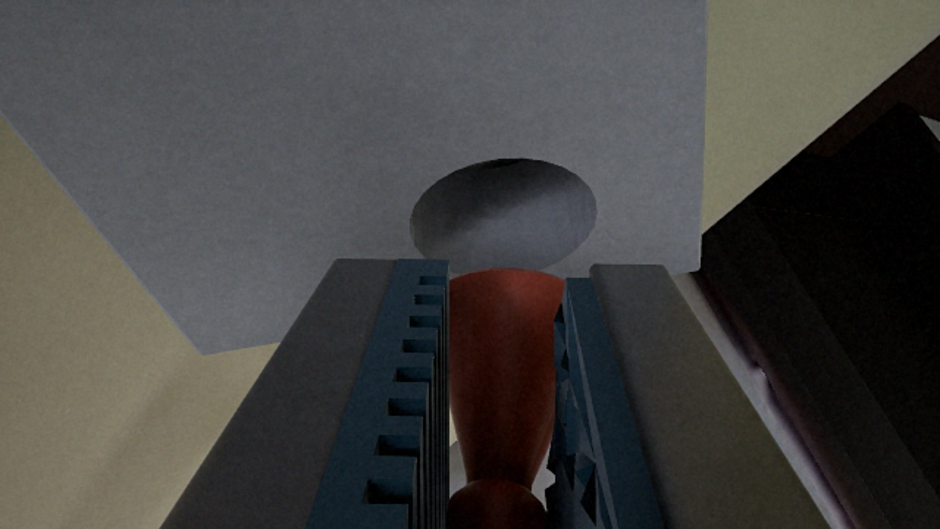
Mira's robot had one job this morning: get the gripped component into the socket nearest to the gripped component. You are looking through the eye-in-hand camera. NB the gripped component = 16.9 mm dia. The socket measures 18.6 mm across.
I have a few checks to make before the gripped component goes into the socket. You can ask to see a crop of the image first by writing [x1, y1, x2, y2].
[270, 29, 770, 529]
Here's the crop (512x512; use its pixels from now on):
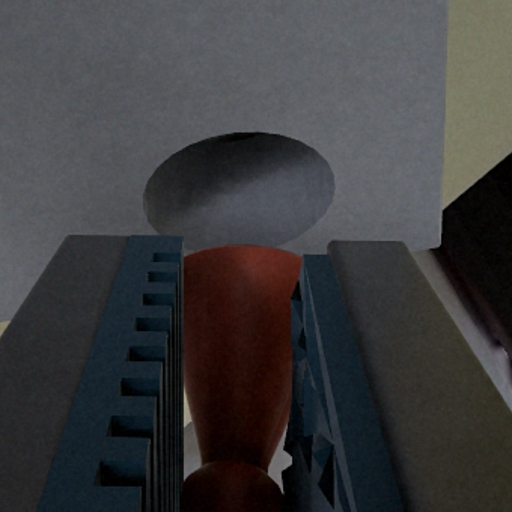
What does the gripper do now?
Swing the gripped component's rear end 11° to the right, pivoting on its leading end. Move the gripped component 1.6 mm toward the viewer. Then guide it straight in.
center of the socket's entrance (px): (239, 198)
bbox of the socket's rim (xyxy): [143, 132, 334, 254]
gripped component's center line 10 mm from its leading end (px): (241, 390)
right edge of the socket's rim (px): (335, 185)
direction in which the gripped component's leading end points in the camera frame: [0.11, -0.83, 0.55]
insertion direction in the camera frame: [-0.08, -0.80, 0.59]
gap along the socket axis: 9.8 mm
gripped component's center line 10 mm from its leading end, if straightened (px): (263, 388)
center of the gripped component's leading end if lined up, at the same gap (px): (250, 282)
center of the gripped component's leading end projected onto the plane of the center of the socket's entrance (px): (239, 208)
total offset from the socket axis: 1.6 mm
